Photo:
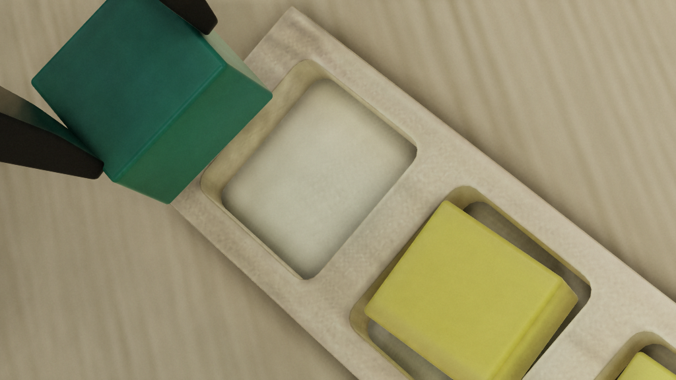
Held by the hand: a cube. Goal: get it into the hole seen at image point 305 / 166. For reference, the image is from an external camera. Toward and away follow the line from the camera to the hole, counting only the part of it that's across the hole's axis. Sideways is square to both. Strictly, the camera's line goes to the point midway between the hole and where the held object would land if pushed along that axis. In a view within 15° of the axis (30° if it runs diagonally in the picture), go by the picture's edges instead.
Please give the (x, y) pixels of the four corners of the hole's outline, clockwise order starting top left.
[304, 52], [425, 148], [306, 287], [192, 184]
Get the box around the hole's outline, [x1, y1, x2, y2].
[192, 52, 425, 287]
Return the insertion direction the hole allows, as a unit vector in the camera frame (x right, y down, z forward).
[0.34, 0.30, 0.89]
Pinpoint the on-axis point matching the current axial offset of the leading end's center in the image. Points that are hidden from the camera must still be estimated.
[269, 135]
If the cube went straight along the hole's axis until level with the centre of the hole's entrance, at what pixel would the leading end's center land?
[219, 136]
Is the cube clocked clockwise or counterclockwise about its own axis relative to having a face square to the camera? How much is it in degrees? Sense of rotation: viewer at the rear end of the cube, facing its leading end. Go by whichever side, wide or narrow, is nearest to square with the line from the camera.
17° clockwise
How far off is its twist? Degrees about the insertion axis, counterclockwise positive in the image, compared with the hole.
-7
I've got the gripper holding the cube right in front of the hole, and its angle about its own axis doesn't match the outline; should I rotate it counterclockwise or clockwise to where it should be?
Rotate it 7° counterclockwise.
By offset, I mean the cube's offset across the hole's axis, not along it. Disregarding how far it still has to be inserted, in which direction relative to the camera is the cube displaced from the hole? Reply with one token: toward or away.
away
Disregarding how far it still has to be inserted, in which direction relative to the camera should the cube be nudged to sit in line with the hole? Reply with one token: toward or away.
toward
